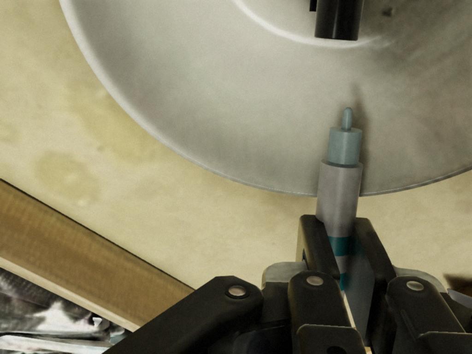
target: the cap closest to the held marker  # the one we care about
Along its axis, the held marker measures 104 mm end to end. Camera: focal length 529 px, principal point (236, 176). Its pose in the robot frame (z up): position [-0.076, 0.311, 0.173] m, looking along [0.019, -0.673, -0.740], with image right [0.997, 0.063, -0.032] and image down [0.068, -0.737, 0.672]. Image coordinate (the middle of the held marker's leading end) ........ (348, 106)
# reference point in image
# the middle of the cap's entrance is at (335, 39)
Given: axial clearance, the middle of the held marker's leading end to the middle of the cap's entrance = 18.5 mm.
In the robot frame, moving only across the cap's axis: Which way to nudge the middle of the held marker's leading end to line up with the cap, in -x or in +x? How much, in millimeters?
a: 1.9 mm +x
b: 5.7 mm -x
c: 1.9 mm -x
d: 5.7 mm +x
b

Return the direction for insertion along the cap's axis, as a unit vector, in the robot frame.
[0.00, 0.90, -0.44]

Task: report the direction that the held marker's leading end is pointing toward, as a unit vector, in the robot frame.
[-0.01, 0.89, -0.45]

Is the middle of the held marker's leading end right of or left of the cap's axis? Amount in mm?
Right, 6.0 mm

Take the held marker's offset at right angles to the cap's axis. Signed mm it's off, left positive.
-6.0 mm

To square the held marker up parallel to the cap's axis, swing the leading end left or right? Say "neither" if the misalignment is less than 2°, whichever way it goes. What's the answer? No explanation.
neither
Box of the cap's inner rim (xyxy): [316, 37, 355, 40]
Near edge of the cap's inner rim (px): (335, 39)
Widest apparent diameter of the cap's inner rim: 39 px
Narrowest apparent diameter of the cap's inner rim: 1 px
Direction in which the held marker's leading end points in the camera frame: [0.06, -0.96, -0.27]
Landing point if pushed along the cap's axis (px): (357, 40)
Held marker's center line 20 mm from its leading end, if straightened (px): (339, 173)
